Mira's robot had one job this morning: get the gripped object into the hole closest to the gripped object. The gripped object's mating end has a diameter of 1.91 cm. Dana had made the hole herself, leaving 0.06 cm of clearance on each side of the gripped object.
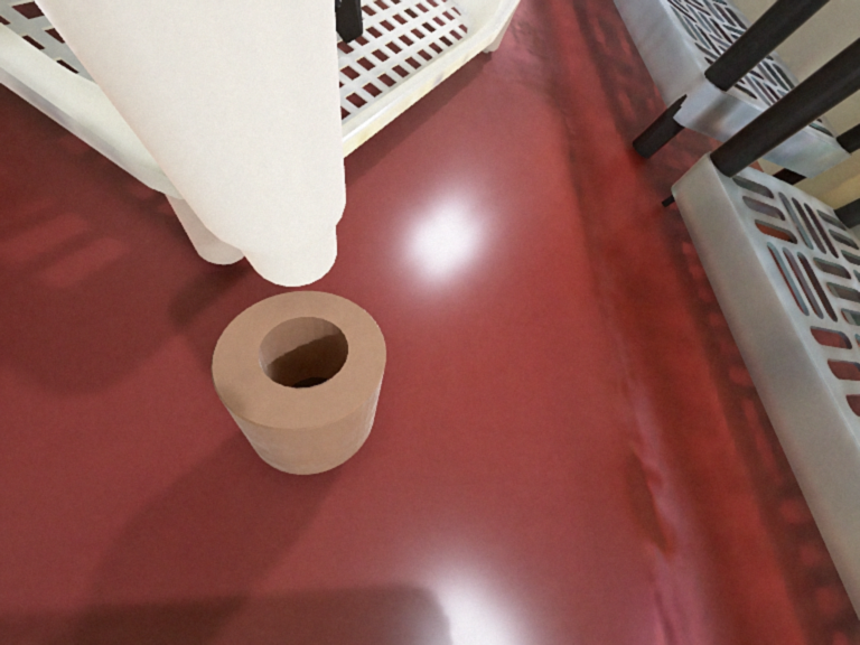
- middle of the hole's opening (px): (305, 349)
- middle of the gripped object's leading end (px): (293, 248)
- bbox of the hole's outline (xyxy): [258, 316, 348, 388]
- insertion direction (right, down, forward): [-0.21, 0.61, 0.77]
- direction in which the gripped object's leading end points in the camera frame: [-0.20, 0.32, 0.93]
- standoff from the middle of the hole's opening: 29.2 mm
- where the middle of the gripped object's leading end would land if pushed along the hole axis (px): (307, 340)
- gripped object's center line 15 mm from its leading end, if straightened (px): (282, 166)
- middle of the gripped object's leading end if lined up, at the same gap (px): (290, 258)
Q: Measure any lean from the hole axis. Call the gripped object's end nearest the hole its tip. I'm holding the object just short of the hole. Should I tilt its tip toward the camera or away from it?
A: Toward the camera.
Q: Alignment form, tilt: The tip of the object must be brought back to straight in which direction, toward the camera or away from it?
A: The tip must be brought back 18° toward the camera.
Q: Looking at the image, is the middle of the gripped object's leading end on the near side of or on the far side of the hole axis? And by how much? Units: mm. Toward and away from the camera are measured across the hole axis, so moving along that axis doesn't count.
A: 2.5 mm to the far side
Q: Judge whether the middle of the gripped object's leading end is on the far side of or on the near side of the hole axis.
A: far side
